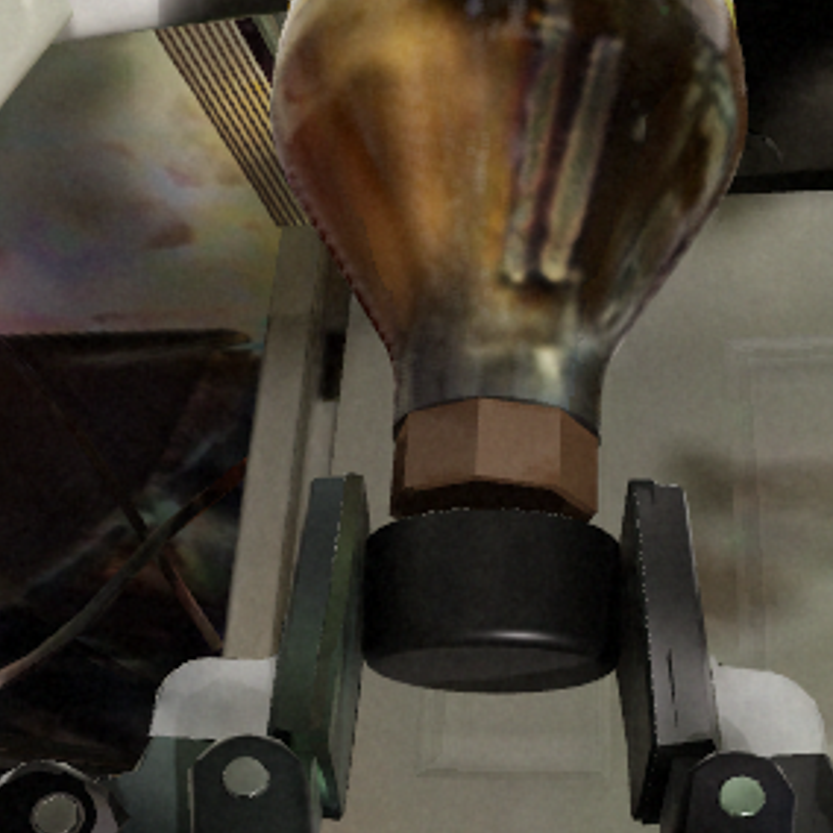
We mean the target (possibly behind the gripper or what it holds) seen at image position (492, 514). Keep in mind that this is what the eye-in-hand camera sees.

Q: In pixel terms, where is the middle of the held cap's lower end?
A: (492,549)
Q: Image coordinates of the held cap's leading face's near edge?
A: (494,506)
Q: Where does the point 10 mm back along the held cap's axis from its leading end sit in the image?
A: (491,627)
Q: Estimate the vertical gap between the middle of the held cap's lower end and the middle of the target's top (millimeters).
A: 3.7
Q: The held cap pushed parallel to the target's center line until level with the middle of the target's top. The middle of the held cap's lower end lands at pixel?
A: (493,522)
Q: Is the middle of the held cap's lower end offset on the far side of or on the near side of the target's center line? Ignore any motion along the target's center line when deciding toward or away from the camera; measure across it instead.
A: Far side
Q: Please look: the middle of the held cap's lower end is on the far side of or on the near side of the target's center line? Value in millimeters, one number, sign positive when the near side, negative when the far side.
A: -2.6
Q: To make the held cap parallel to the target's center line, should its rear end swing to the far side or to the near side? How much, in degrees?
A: 1° to the near side
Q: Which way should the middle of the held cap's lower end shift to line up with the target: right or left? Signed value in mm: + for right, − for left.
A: -0.3
